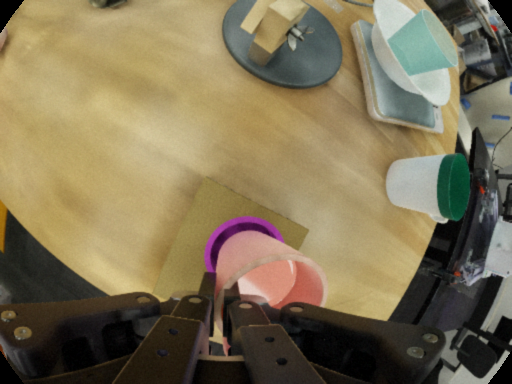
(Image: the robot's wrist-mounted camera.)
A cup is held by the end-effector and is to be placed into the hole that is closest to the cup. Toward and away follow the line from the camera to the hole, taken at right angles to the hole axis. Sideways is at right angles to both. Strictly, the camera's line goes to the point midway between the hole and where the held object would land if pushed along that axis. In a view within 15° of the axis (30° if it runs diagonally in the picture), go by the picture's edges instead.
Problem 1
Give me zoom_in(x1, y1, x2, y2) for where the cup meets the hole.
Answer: zoom_in(180, 180, 330, 330)
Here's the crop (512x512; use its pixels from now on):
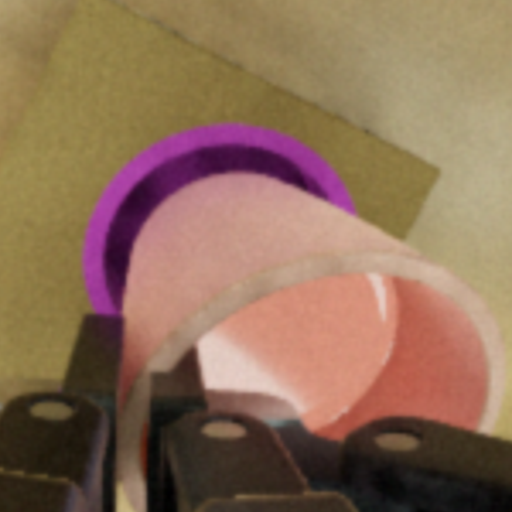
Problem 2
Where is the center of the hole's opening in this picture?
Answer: [226, 262]
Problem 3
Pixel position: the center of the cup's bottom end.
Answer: [230, 266]
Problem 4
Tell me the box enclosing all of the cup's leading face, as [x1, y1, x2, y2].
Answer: [129, 170, 325, 351]
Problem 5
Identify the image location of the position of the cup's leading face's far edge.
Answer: [266, 341]
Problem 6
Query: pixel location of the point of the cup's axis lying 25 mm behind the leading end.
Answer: [258, 316]
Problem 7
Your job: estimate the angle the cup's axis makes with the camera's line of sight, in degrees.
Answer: 28
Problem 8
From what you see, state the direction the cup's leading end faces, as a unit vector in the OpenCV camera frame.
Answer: [-0.26, -0.11, 0.96]
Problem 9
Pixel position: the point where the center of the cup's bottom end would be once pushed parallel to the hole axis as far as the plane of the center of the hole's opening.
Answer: [227, 260]
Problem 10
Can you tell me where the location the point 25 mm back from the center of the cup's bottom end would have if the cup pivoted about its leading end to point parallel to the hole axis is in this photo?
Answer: [253, 312]
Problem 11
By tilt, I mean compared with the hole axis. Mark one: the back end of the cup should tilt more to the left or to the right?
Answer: left
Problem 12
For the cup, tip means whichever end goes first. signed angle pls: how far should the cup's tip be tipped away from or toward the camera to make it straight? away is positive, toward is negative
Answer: +3°
